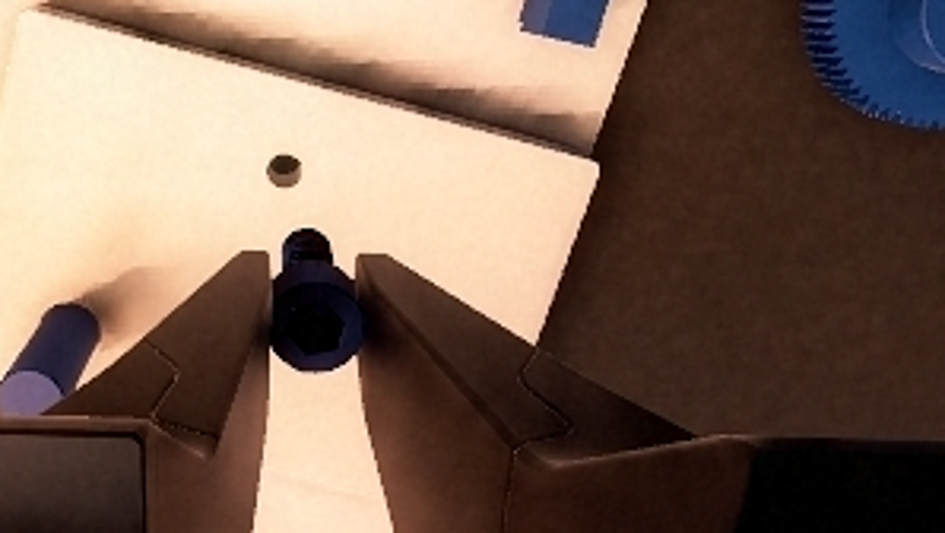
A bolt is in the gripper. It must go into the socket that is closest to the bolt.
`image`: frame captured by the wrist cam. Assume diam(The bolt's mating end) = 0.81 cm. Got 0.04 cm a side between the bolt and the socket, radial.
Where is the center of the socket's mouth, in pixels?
[284, 171]

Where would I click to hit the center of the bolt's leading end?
[306, 250]

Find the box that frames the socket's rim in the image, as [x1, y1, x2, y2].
[267, 153, 302, 188]

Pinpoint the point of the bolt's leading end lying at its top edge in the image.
[306, 226]

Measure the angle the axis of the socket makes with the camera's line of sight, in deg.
14°

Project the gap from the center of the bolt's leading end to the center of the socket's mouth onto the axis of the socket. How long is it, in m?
Unclear from nearly end-on: about 0.062 to 0.083 m. A side view would settle it.

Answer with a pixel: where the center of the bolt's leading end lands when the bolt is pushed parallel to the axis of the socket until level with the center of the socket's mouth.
[293, 151]

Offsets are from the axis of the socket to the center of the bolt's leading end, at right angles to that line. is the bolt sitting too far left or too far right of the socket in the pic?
too far right

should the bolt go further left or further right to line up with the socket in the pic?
further left

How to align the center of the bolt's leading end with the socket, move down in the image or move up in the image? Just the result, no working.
Down
